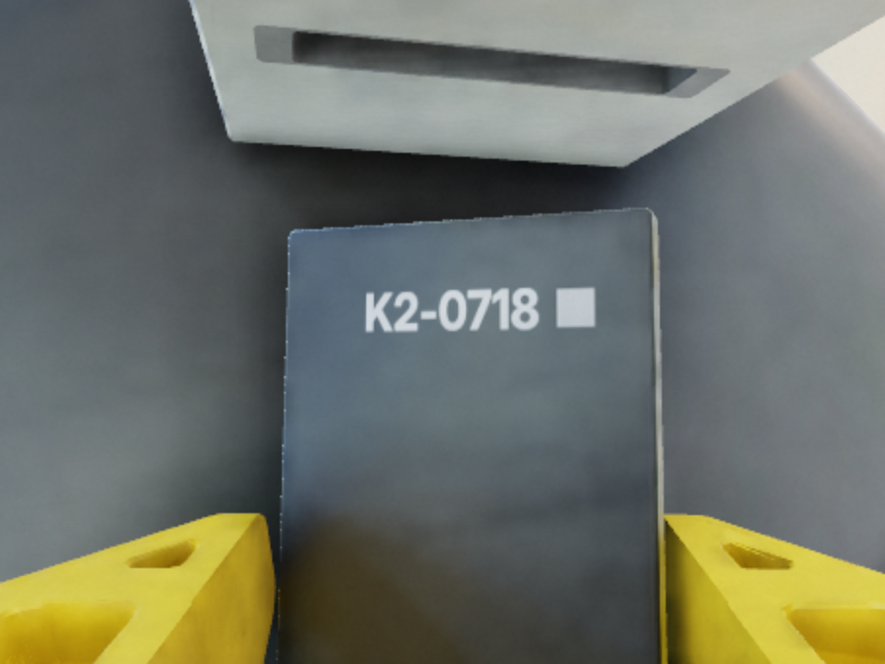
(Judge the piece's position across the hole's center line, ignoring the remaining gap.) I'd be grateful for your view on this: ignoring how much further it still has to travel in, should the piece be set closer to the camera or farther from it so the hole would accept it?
closer

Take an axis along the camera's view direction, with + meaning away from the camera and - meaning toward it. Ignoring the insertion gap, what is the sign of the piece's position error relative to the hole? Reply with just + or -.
+

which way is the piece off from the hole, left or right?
left
